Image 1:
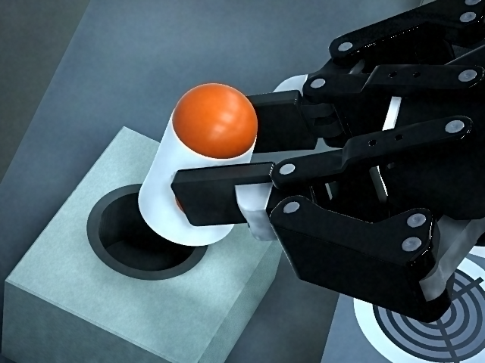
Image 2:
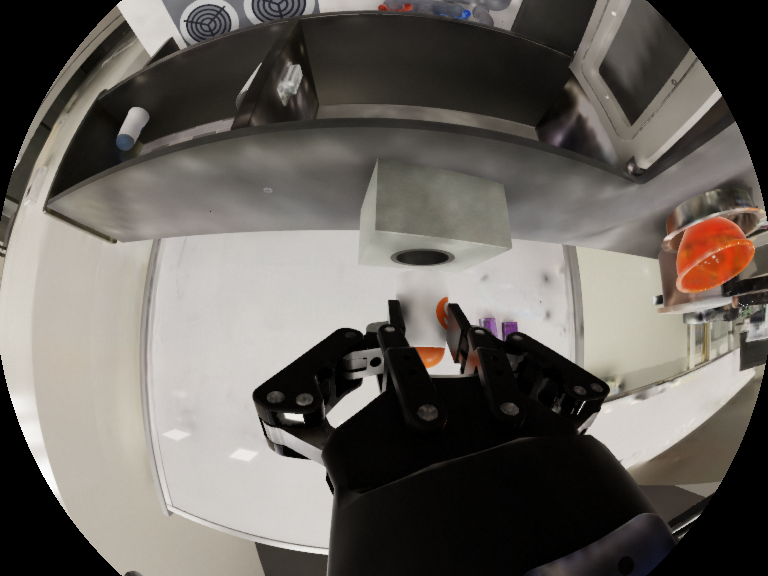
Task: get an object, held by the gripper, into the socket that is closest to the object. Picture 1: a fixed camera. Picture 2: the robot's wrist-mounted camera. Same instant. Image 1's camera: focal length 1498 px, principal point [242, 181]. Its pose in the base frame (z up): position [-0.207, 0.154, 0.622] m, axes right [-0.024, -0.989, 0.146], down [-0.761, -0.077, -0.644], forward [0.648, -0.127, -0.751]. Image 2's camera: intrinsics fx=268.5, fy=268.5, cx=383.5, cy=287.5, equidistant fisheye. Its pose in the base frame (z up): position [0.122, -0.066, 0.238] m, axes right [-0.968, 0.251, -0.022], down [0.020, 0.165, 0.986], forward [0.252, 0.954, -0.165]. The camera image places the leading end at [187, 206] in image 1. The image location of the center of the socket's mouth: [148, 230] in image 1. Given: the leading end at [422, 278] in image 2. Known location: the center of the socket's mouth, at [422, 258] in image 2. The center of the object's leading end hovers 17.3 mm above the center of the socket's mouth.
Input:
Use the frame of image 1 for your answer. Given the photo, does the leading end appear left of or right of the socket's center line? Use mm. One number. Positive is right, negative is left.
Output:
+12.6
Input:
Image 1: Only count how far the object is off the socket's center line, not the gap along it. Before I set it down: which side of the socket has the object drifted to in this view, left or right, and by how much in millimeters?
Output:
Right, 12.6 millimeters
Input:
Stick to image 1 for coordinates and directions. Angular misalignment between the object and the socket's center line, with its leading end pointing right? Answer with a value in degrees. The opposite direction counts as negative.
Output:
-5
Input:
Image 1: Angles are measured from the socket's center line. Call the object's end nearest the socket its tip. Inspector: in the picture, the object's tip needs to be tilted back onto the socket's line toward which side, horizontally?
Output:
Right
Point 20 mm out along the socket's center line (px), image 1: [153, 196]
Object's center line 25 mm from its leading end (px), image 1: [202, 162]
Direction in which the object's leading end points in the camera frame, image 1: [-0.23, 0.63, 0.74]
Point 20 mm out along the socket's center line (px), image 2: [422, 286]
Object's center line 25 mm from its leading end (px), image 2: [421, 317]
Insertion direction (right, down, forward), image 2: [0.02, -0.99, 0.16]
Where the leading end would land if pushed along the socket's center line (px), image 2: [421, 253]
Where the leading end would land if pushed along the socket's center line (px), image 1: [182, 235]
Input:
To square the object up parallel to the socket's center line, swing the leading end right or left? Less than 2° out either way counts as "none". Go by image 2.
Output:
none
